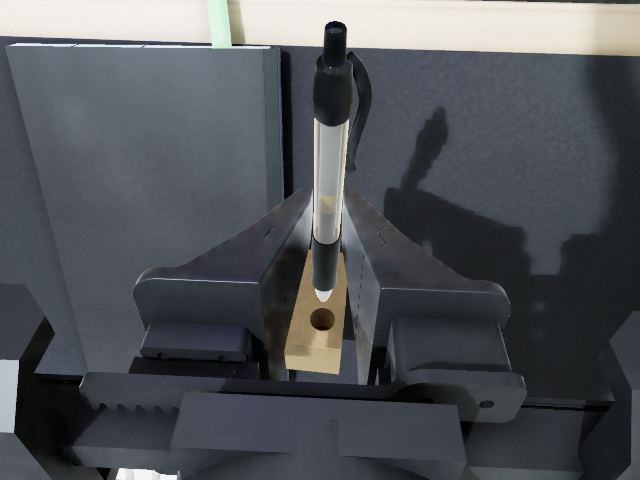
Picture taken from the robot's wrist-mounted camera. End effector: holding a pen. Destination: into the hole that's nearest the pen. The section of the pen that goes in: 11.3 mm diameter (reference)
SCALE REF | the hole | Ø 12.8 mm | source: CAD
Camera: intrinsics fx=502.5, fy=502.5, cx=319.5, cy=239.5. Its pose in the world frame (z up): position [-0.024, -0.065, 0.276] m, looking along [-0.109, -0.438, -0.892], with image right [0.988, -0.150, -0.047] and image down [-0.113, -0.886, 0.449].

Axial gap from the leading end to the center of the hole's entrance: 21.2 mm
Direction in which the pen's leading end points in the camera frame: [-0.02, 0.55, 0.84]
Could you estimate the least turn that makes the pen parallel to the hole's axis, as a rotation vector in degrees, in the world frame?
[-3, 0, 0]
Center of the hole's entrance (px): [322, 319]
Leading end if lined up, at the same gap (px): [323, 298]
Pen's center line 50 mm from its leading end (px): [325, 240]
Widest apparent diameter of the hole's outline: 26 px
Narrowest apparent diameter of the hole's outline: 23 px
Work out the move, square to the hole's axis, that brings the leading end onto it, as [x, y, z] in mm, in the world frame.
[0.0, 0.0, 0.0]
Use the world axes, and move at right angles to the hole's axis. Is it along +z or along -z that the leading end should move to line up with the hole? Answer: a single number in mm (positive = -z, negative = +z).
0.0
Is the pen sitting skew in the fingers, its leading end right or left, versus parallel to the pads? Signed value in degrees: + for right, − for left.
-1
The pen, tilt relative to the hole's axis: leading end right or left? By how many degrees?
0°
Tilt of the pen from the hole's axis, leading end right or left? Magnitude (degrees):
0°
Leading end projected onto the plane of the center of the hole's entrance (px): [322, 319]
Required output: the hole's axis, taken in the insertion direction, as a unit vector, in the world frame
[-0.16, -0.87, -0.46]
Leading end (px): [323, 298]
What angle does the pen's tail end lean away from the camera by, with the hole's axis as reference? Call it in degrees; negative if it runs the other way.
-3
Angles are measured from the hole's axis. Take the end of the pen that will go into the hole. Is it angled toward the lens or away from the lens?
Away from the lens
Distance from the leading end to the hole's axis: 0.1 mm
